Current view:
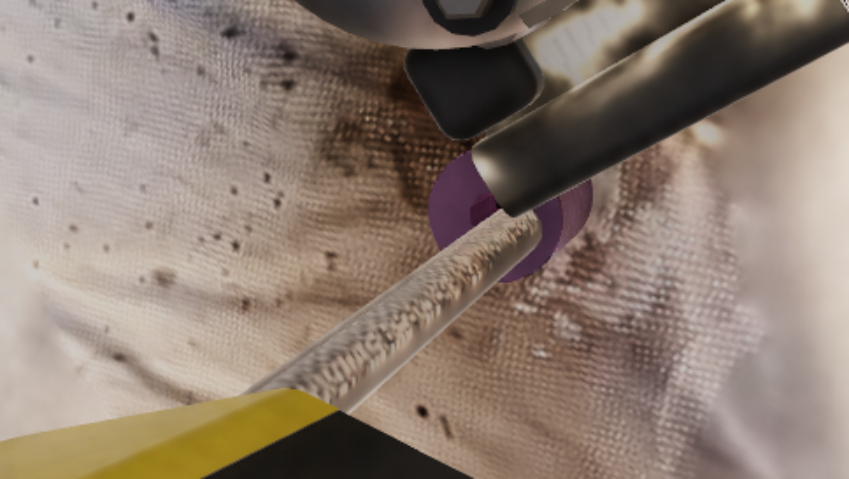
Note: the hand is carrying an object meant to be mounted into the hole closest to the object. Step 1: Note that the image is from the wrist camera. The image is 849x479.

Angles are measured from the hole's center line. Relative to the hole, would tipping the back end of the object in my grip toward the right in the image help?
Yes

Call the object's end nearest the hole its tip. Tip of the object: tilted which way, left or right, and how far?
2° to the right

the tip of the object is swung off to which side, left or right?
right

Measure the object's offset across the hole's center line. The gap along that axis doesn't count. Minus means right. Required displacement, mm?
13.1 mm

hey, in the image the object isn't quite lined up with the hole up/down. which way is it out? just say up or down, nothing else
up

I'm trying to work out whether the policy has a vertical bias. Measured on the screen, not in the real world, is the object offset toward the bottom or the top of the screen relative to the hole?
Top

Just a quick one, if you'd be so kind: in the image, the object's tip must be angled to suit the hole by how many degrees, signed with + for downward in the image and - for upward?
+3°

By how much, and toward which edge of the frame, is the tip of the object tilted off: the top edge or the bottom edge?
3° toward the top edge

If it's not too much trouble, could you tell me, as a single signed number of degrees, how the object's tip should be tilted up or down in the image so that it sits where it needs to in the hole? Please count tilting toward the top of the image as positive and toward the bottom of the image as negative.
-3°
